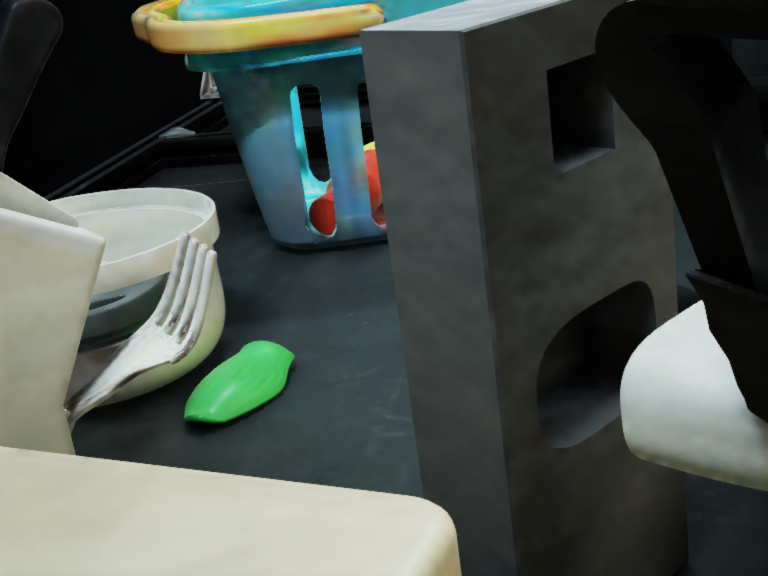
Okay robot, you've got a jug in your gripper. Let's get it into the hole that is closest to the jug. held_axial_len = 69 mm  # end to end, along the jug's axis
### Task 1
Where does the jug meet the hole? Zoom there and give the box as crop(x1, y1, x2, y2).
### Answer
crop(388, 110, 768, 490)
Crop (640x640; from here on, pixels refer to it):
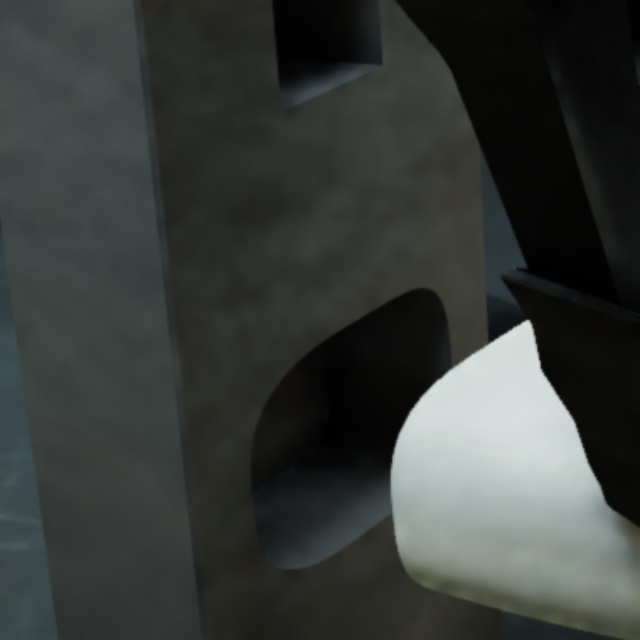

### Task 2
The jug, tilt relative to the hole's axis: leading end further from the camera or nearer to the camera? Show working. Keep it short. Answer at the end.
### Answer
Leading end at (484, 448)
10 mm back along its center line: (556, 463)
If it were straight, that would be at (557, 466)
The difference has a component of 1.3 px nearer to the camera
At about 3.85 px/mm, that's 1.3 / 3.85 = 0.3 mm
Its rear end leans asin(0.3 / 10) = 2° that way, so its leading end points further from the camera
Answer: Further

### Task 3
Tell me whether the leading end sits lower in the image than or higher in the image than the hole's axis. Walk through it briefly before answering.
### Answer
Leading end at (484, 448), hole at (358, 430)
Gap along the axis ≈ 18.7 mm
Pushed straight in, it lands at (358, 417)
Its miss has a component of 12.3 px toward the top of the picture
Scale that way ≈ 7.61 px/mm
Offset = 12.3 / 7.61 = 1.6 mm
Answer: Higher

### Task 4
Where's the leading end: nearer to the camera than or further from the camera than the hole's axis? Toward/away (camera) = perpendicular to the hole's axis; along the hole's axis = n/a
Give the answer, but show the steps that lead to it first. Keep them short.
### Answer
Leading end at (484, 448), hole at (358, 430)
Gap along the axis ≈ 18.7 mm
Pushed straight in, it lands at (358, 417)
Its miss has a component of 3.0 px nearer to the camera
Scale that way ≈ 4.13 px/mm
Offset = 3.0 / 4.13 = 0.7 mm
Answer: Nearer

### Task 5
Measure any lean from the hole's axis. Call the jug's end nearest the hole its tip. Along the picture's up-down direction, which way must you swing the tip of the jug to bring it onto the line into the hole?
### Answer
Upward
